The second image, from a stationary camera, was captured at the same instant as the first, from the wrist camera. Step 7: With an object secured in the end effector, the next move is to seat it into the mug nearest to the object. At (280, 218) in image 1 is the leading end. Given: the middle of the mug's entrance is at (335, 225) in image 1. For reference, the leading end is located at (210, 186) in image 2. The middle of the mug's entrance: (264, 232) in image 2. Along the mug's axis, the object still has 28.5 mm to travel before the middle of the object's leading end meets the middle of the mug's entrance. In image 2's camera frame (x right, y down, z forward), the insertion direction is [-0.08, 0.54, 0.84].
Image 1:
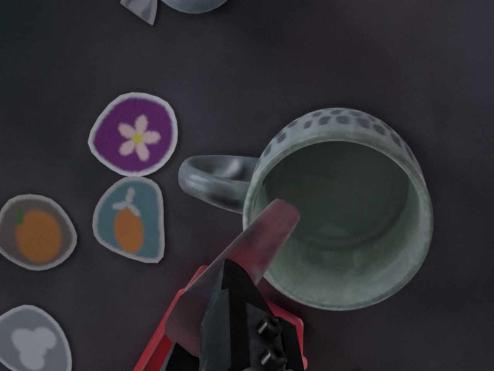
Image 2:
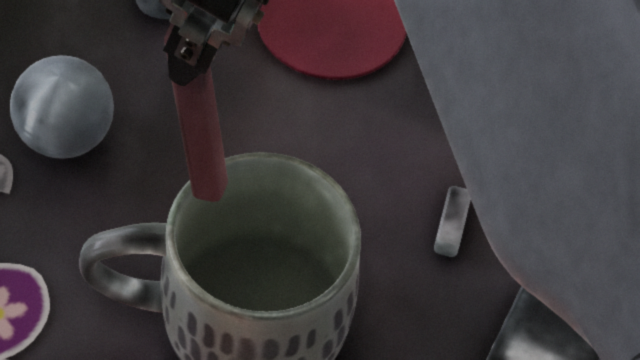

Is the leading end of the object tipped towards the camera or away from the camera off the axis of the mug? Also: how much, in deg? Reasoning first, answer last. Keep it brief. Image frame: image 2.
Leading end at (210, 186)
50 mm back along its center line: (199, 122)
If it were straight, that would be at (213, 126)
The difference has a component of 3.9 px away from the camera
At about 1.82 px/mm, that's 3.9 / 1.82 = 2.1 mm
Its tail end leans asin(2.1 / 50) = 2° that way, so its leading end points towards the camera
Answer: 2° towards
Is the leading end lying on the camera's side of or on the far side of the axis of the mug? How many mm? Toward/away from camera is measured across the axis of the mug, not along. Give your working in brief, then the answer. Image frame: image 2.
Image 2: leading end at (210, 186), mug at (264, 232)
Image 1: leading end at (280, 218), mug at (335, 225)
Let g be the gap along the axis, d the offset away from image 2's camera, and s the offset to the right in image 2
s ≈ -27.4 mm
In image 2 it looks 19.3 mm out along the axis: 0.52 g + 0.85 d + 0.03 s = 19.3
In image 1 it looks -3.1 mm out along the axis: 0.34 g - 0.9 d + 0.26 s = -3.1
Solving: g = 28.4 mm, d = 6.3 mm
Answer: 6.3 mm to the far side
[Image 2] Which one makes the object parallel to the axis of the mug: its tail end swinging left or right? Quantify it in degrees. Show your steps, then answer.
Leading end at (210, 186)
50 mm back along its center line: (199, 122)
If it were straight, that would be at (213, 126)
The difference has a component of 14.0 px left
At about 2.21 px/mm, that's 14.0 / 2.21 = 6.3 mm
Its tail end leans asin(6.3 / 50) = 7° that way, so its leading end points right
Answer: 7° right
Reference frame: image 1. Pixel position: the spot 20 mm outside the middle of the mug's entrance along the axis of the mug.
(335, 240)
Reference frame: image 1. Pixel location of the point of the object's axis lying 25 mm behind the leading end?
(268, 234)
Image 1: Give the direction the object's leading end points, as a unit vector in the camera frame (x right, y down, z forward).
[0.26, -0.19, 0.95]
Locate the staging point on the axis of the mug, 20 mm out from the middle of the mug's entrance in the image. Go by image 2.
(266, 210)
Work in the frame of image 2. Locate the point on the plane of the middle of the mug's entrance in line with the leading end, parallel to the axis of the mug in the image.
(208, 217)
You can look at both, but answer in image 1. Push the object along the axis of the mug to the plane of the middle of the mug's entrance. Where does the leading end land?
(286, 200)
